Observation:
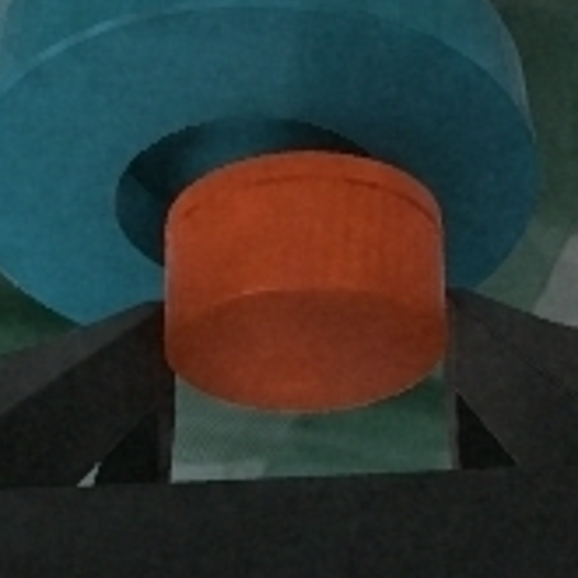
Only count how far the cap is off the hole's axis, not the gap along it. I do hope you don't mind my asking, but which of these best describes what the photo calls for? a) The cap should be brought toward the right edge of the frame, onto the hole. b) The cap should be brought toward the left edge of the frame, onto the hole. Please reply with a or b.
b
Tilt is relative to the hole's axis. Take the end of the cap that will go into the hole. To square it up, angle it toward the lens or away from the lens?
Away from the lens
